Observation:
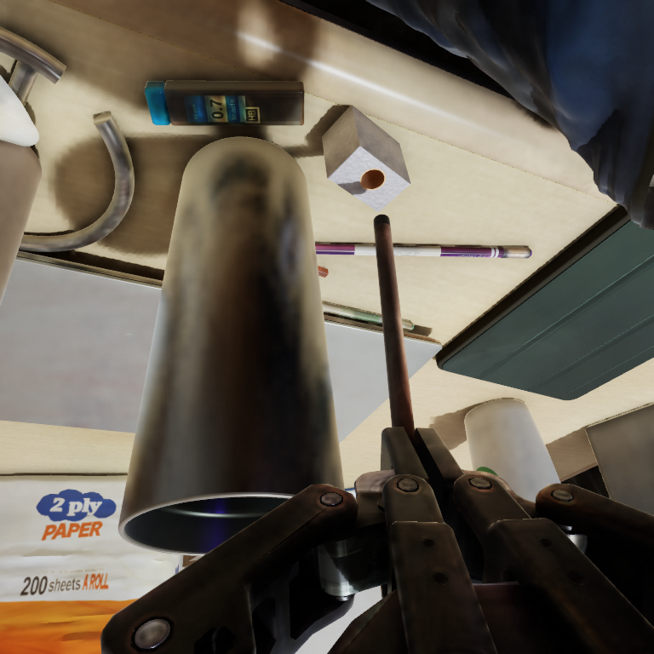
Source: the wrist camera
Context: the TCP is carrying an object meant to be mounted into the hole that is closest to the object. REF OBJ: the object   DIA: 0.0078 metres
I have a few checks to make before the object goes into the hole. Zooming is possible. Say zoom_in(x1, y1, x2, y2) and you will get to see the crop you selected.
zoom_in(300, 130, 460, 290)
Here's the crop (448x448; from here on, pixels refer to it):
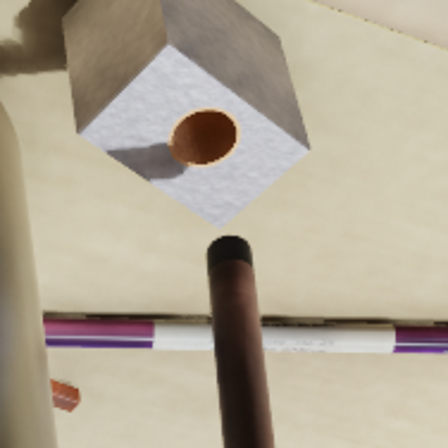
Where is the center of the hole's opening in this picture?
[204, 137]
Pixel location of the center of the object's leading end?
[228, 249]
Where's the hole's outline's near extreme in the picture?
[198, 111]
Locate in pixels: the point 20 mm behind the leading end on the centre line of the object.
[237, 334]
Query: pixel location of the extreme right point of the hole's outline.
[236, 129]
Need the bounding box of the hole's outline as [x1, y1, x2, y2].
[172, 110, 237, 164]
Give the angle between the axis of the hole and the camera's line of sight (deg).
39
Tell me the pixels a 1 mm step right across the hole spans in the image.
5.7
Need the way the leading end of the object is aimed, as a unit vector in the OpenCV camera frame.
[-0.01, -0.81, 0.58]
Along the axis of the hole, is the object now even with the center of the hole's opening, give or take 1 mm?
No
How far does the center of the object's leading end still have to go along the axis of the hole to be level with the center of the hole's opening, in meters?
0.0246 m
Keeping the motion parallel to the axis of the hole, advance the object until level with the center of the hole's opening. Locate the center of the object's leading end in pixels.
[208, 157]
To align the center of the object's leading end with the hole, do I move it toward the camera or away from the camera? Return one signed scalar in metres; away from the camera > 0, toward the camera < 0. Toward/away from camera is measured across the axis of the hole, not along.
-0.0044
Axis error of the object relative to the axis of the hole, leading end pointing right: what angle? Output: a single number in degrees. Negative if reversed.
+4
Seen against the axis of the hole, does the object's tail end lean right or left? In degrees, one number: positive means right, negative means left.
-4
